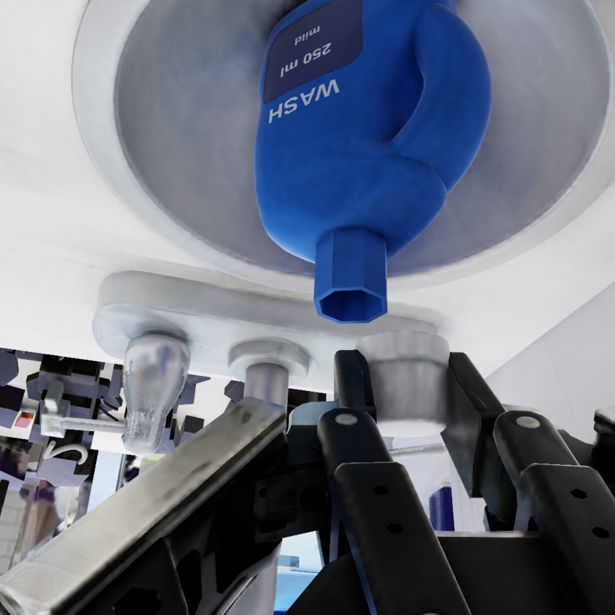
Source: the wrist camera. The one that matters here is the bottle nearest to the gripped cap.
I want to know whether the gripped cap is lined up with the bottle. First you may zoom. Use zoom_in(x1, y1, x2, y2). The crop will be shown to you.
zoom_in(320, 240, 600, 520)
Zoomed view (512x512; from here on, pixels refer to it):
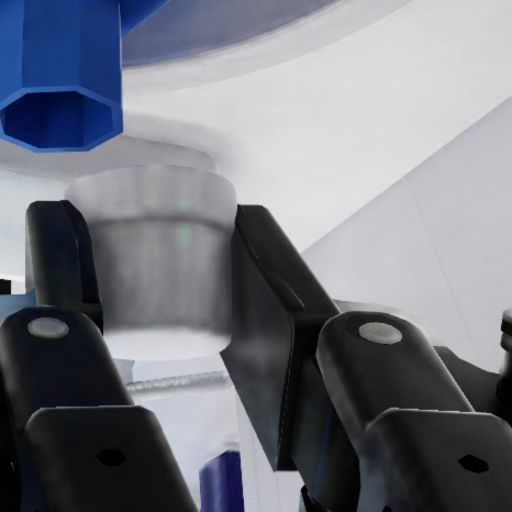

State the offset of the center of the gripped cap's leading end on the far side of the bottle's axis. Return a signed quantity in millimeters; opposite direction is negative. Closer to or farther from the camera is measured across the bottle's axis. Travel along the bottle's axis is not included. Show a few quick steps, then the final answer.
Leading end at [149, 193], bottle at [56, 121]
Gap along the axis ≈ 5.9 mm
Pushed straight on, it lands at [147, 158]
Its miss has a component of 38.6 px away from the camera
Scale that way ≈ 3.33 px/mm
Offset = 38.6 / 3.33 = 11.6 mm
Answer: +11.6

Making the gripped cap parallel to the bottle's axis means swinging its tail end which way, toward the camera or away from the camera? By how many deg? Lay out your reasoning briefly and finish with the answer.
If it were straight, the gripped cap would be seen about 63° from end-on
It's seen about 71° from end-on
Its tail end leans 71 - 63 = 8° away from the camera, so its leading end points toward the camera
Answer: Toward, 8°

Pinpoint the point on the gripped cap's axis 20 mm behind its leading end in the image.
[153, 326]

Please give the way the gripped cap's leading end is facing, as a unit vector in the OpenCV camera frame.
[0.03, -0.92, 0.39]

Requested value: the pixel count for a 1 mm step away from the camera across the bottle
3.5

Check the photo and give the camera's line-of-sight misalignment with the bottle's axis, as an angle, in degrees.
60°

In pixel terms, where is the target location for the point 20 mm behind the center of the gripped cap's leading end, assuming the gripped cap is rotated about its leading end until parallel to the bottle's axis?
[154, 321]
